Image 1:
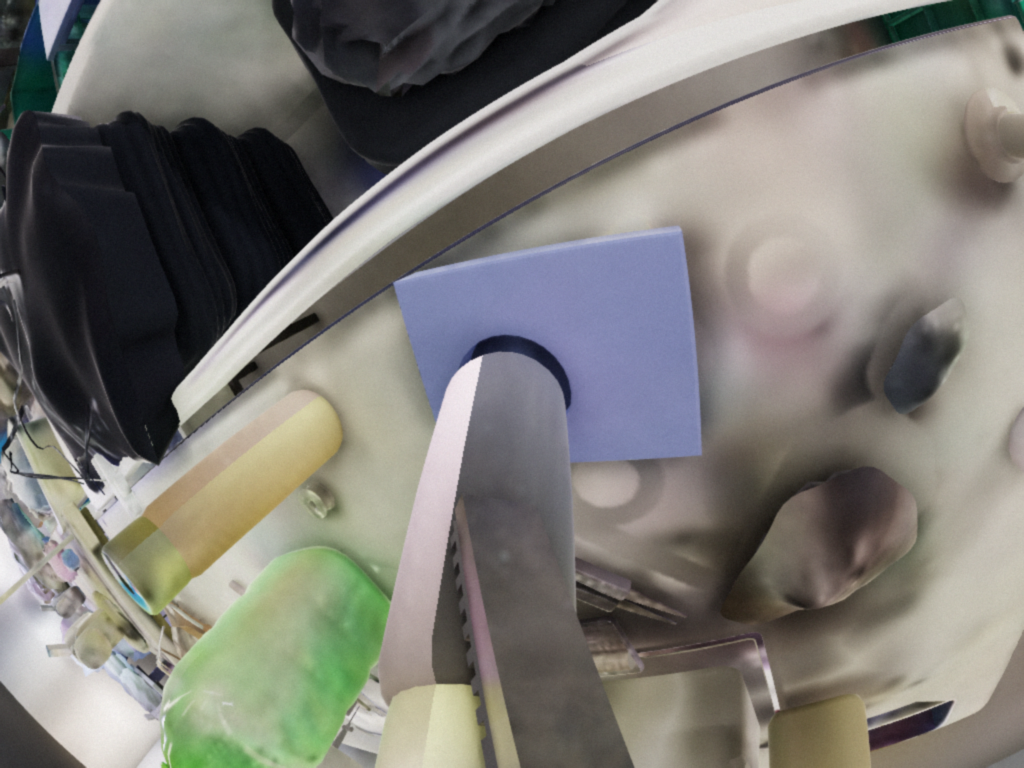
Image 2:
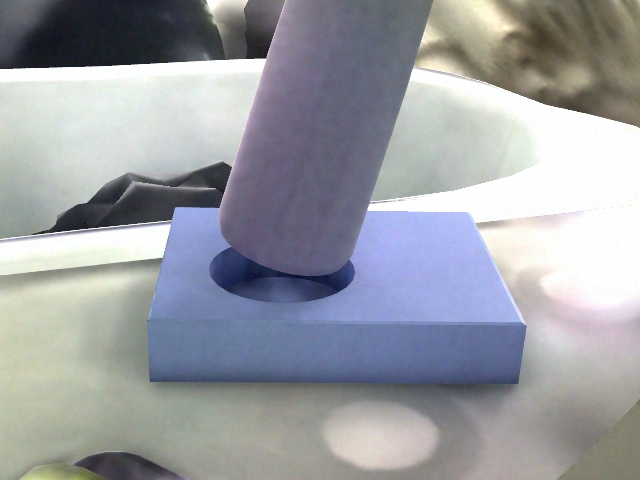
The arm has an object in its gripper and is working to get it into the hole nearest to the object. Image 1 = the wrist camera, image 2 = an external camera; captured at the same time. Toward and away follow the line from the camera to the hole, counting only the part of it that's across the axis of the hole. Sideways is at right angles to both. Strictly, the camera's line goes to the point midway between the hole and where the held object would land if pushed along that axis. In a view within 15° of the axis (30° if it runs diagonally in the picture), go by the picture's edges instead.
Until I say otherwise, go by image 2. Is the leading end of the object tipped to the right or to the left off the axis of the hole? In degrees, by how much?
Left, 14°
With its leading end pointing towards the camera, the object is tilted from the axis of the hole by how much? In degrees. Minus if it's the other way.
-3
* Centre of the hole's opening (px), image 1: (512, 391)
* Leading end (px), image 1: (504, 403)
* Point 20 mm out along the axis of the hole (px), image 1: (492, 420)
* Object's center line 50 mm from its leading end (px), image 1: (494, 506)
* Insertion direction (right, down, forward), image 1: [0.29, -0.41, 0.86]
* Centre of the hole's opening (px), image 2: (282, 268)
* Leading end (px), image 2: (283, 241)
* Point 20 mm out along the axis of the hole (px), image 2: (283, 201)
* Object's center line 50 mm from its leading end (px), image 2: (337, 69)
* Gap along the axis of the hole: 0.82 cm
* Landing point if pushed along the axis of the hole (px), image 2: (282, 268)
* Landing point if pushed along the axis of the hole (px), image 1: (512, 392)
